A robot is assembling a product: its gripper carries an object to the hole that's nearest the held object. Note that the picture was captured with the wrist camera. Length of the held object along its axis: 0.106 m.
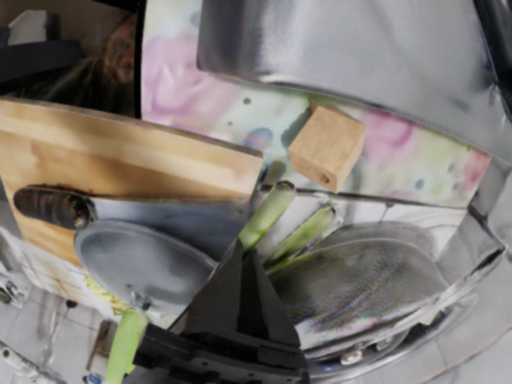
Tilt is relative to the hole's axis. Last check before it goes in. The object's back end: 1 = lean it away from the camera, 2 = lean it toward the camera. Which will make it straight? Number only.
2
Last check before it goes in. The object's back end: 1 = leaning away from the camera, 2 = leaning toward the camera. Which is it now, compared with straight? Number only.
1
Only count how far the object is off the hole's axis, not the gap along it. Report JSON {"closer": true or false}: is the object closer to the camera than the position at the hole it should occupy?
{"closer": false}
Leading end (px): (291, 182)
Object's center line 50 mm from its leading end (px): (247, 242)
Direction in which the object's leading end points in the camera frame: [0.57, -0.81, -0.14]
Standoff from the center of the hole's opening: 12 mm
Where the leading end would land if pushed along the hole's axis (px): (301, 168)
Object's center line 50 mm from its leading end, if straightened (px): (245, 246)
